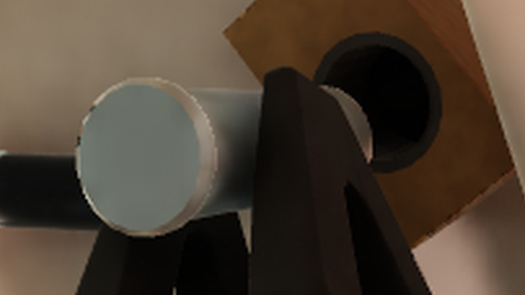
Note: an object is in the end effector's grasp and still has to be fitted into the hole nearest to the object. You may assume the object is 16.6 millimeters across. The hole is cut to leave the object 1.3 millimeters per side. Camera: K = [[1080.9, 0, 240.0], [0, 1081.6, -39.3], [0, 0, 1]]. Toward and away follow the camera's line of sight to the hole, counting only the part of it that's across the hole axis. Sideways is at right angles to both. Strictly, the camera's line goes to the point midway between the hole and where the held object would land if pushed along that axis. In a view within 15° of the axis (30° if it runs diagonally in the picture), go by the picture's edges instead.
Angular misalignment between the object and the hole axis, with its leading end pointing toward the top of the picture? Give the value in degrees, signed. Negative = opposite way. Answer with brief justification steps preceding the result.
Leading end at [320, 142]
50 mm back along its center line: [139, 156]
If it were straight, that would be at [121, 214]
The difference has a component of 49.3 px toward the top of the picture
At about 9.51 px/mm, that's 49.3 / 9.51 = 5.2 mm
Its tail end leans asin(5.2 / 50) = 6° that way, so its leading end points toward the bottom of the picture
Answer: -6
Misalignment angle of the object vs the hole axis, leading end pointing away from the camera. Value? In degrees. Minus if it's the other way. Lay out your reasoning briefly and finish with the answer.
If it were straight, the object would be seen about 27° from end-on
It's seen about 23° from end-on
Its tail end leans 27 - 23 = 4° nearer to the camera, so its leading end points further from the camera
Answer: 4
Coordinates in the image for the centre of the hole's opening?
[374, 102]
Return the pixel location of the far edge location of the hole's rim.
[324, 119]
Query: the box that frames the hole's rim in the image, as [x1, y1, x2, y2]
[322, 44, 429, 160]
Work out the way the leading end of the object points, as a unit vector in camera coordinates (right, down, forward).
[0.45, 0.12, 0.88]
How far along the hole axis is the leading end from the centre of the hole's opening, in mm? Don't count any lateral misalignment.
22.5 mm
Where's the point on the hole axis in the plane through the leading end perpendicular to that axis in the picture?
[316, 121]
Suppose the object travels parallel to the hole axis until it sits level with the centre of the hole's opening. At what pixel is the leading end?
[378, 121]
